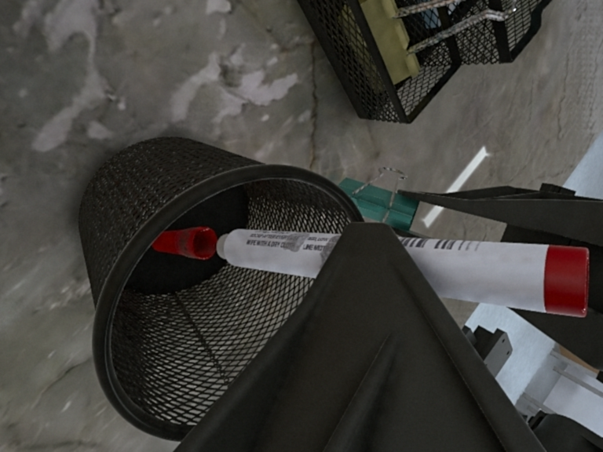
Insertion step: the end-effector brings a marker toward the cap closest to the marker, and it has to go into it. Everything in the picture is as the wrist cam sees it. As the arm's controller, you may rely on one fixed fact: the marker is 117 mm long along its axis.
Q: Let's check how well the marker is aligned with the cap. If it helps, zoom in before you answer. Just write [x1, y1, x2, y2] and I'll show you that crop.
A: [110, 180, 250, 320]
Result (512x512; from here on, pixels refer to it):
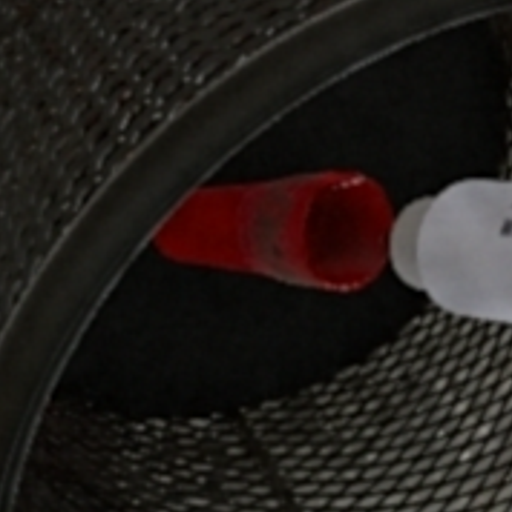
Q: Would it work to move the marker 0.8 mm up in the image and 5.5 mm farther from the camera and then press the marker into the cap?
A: No. Swing the marker's back end 2° up in the image and 5° farther from the camera, pivoting on its leading end. Then make that move, and push it straight in.
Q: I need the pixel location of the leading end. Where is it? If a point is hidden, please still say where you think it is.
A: [383, 238]
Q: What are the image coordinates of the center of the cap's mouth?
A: [349, 230]
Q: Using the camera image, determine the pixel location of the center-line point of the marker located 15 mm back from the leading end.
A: [471, 247]
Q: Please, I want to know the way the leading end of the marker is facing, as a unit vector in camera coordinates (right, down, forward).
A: [-0.76, -0.02, 0.65]
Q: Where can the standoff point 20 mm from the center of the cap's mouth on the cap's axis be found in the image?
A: [469, 234]
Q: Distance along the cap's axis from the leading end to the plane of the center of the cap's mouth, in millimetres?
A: 12.4 mm
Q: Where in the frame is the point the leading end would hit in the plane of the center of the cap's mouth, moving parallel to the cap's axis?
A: [310, 236]
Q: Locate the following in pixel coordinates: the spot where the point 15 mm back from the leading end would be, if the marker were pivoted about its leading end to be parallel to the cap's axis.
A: [481, 242]
